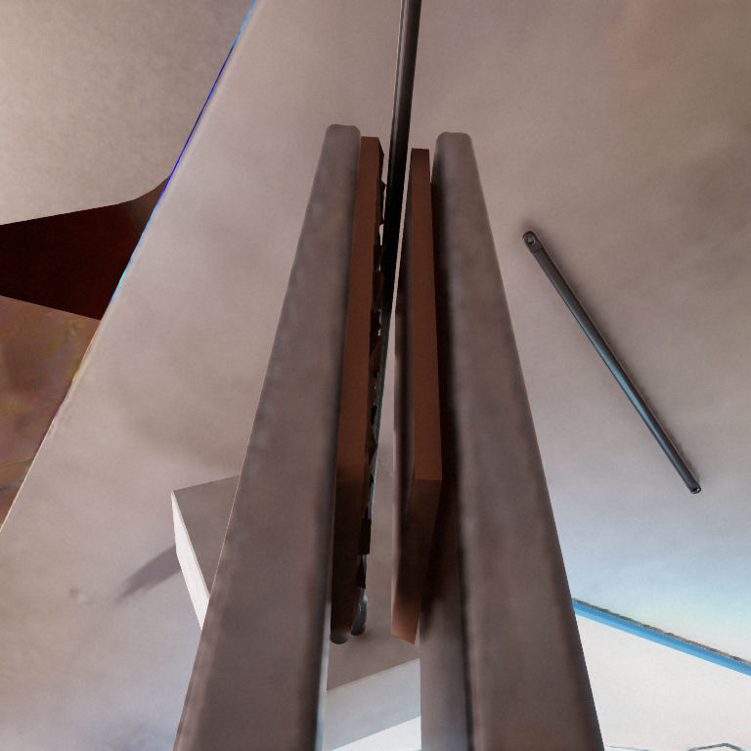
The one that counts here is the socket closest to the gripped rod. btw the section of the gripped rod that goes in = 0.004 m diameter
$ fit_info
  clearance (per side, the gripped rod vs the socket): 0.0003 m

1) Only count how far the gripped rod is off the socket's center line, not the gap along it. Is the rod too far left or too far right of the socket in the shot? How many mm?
Right, 3.5 mm
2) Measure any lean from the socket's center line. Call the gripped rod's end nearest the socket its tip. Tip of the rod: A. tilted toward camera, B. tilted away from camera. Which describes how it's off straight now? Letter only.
B
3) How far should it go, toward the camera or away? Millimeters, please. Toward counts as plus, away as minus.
+1.5 mm
